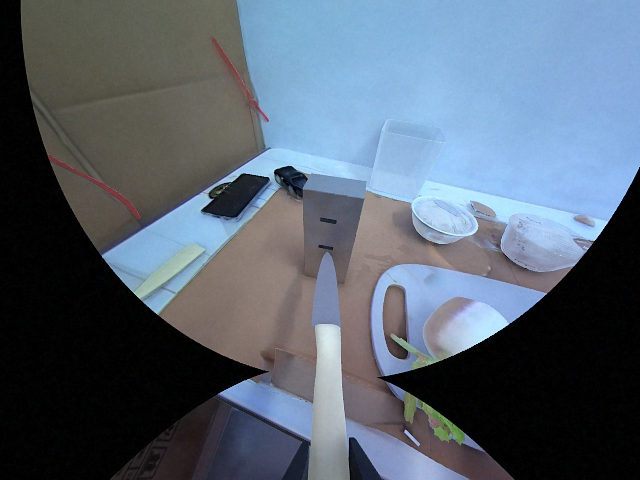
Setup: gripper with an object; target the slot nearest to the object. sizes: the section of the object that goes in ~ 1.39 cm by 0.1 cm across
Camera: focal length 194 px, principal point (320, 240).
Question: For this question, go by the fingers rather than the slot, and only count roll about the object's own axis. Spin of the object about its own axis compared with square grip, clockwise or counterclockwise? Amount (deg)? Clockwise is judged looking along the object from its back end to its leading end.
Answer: Unclear from this view: probably between 13° clockwise and 17° counterclockwise. I'd look again from closer, or from another side.
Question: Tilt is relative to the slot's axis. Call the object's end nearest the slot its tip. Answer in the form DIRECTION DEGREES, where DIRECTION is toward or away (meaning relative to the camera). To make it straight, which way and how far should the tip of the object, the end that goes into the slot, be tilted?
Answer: toward 15
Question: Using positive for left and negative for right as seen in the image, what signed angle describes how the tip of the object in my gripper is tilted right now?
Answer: 8°
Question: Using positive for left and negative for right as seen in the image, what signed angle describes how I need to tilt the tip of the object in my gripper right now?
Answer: -8°
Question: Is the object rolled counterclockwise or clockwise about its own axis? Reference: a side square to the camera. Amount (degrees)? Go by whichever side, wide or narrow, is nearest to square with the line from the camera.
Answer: Hard to tell from this view: probably between 31° clockwise and 0°. A closer look or another angle would help.
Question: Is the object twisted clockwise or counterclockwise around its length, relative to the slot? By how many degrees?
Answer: Can't tell exactly from this view: somewhere between 19° clockwise and 12° counterclockwise. A closer look or another angle would help.
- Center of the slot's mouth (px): (325, 247)
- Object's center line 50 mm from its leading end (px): (327, 280)
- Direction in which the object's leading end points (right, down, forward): [0.04, -0.51, 0.86]
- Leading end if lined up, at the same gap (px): (324, 250)
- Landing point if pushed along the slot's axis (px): (328, 249)
